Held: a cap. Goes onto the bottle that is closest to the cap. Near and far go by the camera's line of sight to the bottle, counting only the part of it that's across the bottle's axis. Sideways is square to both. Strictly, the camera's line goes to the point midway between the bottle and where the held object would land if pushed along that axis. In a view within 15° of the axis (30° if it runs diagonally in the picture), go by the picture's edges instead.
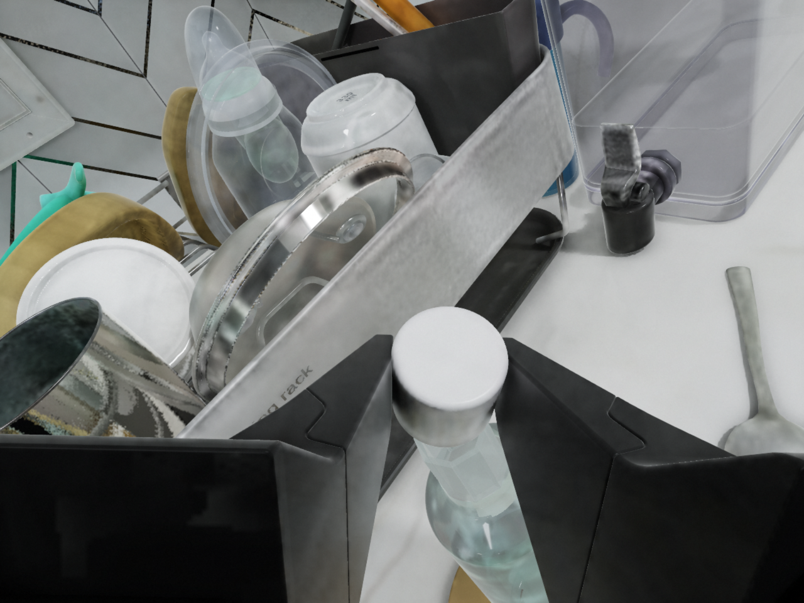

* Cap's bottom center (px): (442, 397)
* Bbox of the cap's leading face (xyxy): [391, 352, 493, 448]
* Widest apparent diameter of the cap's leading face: 102 px
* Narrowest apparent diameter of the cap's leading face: 94 px
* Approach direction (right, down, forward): [0.39, 0.69, 0.61]
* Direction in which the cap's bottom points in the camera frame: [0.00, 0.57, 0.82]
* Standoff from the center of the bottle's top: 6.7 mm
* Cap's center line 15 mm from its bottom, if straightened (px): (418, 356)
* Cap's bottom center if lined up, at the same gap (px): (440, 415)
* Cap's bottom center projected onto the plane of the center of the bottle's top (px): (452, 413)

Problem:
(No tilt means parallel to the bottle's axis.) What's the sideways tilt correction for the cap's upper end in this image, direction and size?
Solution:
Left, 15°

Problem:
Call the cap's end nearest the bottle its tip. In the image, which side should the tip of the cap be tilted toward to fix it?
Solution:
Right

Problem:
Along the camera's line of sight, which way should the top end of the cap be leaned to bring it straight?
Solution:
Away from the camera

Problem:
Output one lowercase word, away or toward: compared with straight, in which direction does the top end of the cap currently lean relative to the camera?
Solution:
toward

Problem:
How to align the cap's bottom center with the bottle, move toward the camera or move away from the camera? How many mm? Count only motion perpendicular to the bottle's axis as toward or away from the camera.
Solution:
3.8 mm toward
